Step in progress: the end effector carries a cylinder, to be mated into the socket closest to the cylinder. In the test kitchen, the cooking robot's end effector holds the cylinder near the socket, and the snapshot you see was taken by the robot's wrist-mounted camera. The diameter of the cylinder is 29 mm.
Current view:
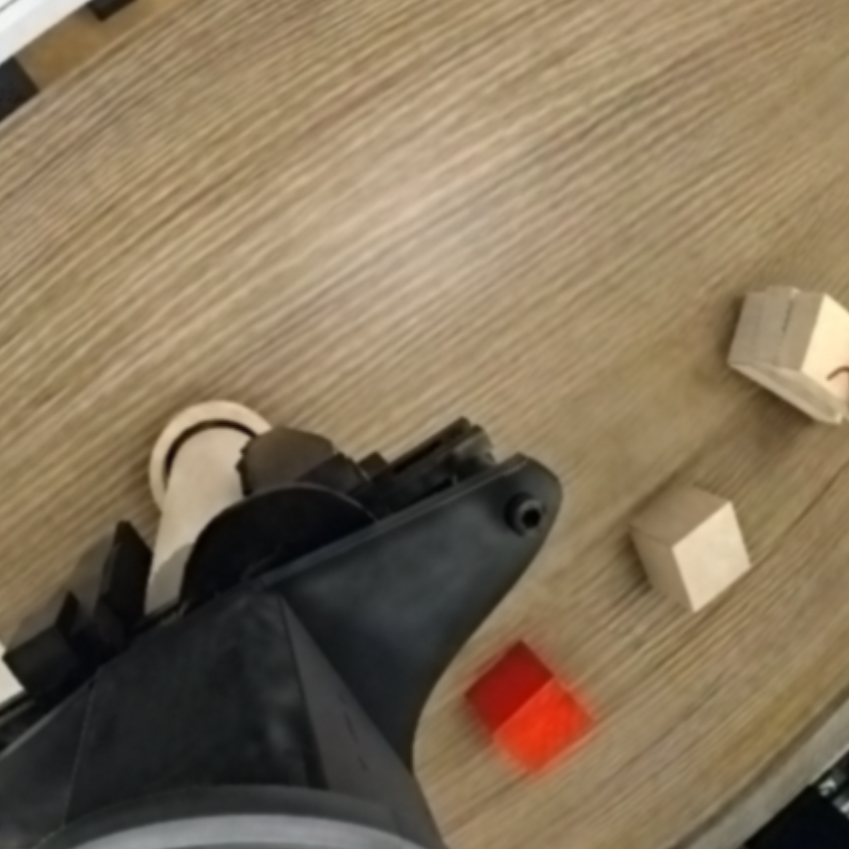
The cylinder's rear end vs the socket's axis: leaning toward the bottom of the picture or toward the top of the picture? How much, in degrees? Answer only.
Down, 3 deg

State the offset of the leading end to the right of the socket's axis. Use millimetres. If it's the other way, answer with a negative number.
1

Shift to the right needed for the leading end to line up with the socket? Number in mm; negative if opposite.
-1

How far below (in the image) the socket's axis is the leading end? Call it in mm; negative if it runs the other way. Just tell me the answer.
0
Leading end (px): (220,476)
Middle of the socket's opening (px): (218,474)
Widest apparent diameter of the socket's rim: 111 px
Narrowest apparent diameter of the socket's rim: 108 px
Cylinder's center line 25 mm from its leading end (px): (221,501)
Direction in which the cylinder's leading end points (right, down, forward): [-0.08, -0.27, 0.96]
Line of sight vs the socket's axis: 11 deg
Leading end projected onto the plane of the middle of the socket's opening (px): (220,475)
